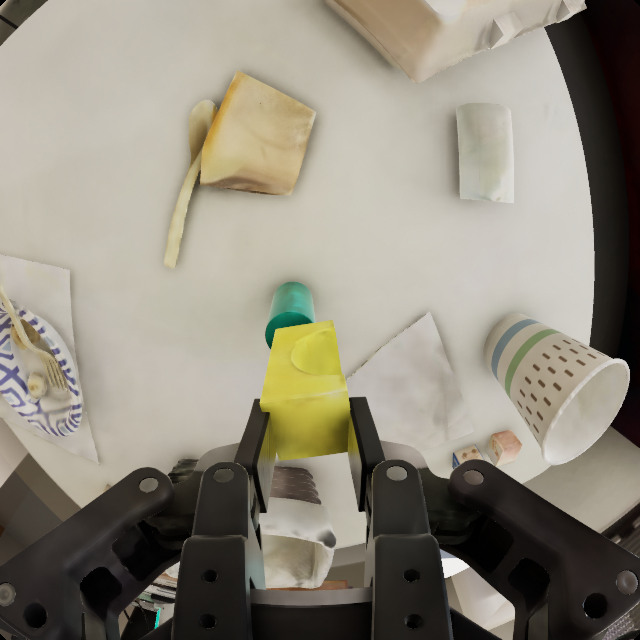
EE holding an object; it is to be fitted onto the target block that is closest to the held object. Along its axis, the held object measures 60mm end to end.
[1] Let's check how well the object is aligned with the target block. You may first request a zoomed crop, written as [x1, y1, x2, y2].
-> [140, 300, 350, 510]
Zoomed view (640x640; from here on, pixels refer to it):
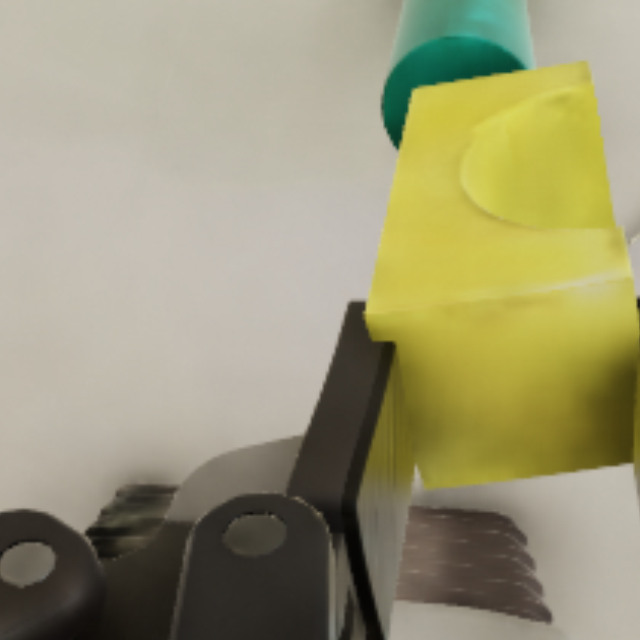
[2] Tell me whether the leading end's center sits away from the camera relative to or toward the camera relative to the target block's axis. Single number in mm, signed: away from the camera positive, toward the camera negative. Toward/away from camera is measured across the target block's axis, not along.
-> 3.0
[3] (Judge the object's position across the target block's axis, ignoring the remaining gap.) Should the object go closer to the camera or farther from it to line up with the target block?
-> Closer
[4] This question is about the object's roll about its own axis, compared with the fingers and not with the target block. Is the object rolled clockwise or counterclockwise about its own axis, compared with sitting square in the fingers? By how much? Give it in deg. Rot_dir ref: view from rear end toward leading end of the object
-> counterclockwise, 8°
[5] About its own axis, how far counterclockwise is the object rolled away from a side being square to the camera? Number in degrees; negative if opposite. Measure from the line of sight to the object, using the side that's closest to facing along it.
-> 9
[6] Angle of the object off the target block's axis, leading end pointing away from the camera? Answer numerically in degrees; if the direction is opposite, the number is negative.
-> 0
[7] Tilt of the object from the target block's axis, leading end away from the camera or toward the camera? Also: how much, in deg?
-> 0°
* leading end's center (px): (515, 151)
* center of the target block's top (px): (460, 111)
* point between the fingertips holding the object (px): (522, 359)
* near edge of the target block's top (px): (459, 35)
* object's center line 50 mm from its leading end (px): (518, 339)
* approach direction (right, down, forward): [-0.06, -0.38, 0.92]
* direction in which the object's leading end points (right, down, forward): [-0.04, -0.38, 0.92]
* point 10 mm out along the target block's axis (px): (458, 137)
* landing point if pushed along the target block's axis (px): (514, 126)
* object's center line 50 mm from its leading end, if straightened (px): (526, 340)
